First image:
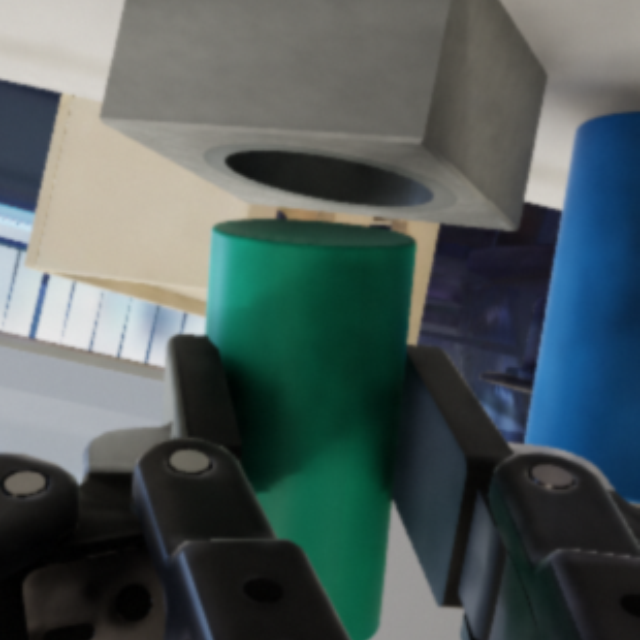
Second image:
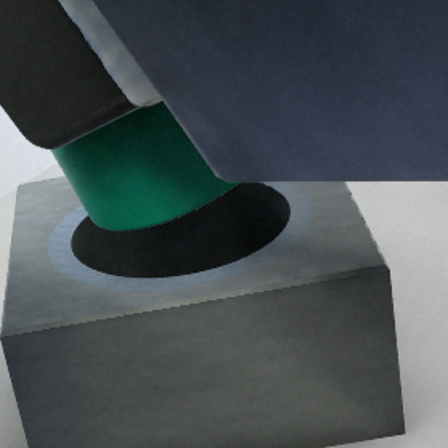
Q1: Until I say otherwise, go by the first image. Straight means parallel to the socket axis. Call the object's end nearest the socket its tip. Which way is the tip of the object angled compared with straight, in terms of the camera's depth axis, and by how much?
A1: Toward the camera, 16°
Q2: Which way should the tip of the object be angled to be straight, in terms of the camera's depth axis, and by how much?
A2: Away from the camera, 16°
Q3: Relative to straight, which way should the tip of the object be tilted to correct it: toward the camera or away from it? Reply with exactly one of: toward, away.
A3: away
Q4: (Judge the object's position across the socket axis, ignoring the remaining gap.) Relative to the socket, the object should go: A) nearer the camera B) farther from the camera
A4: B
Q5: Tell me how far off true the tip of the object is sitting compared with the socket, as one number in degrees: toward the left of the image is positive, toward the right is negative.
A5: 7°
